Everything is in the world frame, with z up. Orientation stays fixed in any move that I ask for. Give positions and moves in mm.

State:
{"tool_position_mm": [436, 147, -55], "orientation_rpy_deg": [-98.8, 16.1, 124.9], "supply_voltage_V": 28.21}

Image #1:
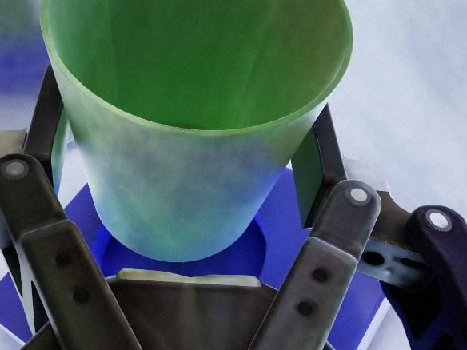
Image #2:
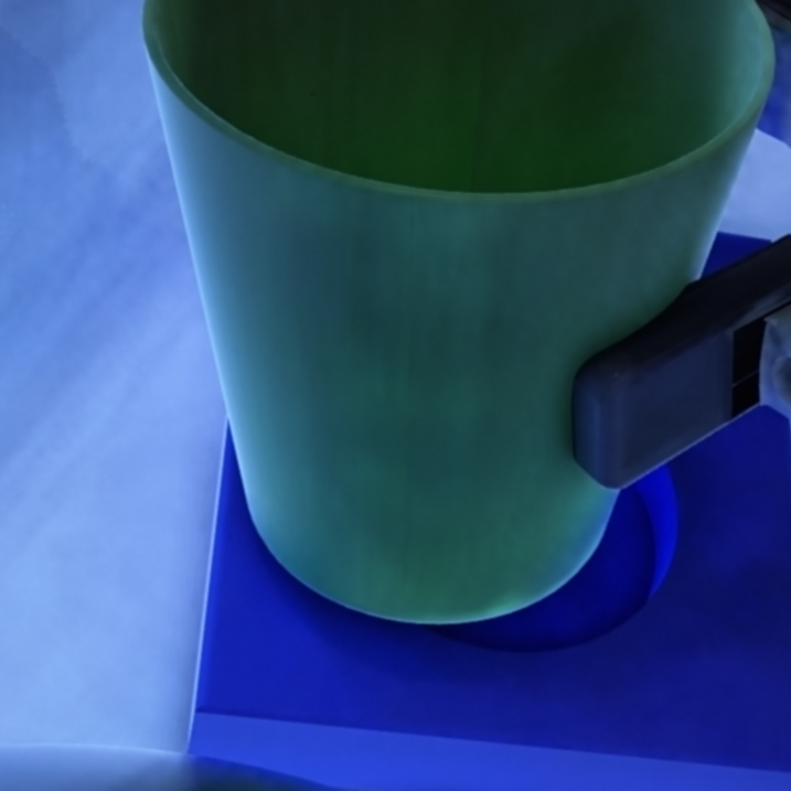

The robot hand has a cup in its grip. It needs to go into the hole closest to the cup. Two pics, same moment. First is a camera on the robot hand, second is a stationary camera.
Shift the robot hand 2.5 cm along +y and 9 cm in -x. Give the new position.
[346, 172, -55]

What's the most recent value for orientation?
[-98.8, 16.1, 124.9]
